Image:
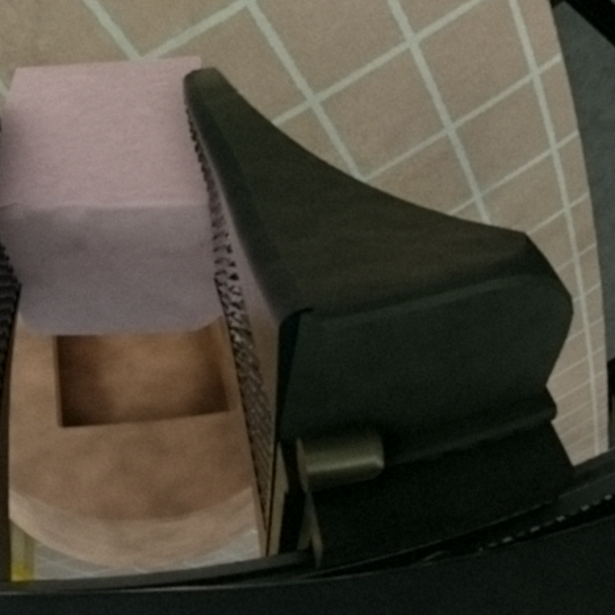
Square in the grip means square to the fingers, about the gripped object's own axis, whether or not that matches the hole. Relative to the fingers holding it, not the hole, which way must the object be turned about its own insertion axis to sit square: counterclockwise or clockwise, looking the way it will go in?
Counterclockwise
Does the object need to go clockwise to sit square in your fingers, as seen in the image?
No
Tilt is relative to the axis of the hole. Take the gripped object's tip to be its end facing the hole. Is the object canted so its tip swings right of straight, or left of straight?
Right
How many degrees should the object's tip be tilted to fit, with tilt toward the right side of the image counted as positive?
-6°
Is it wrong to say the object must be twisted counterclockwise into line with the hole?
No
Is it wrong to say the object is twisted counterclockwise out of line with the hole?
Yes
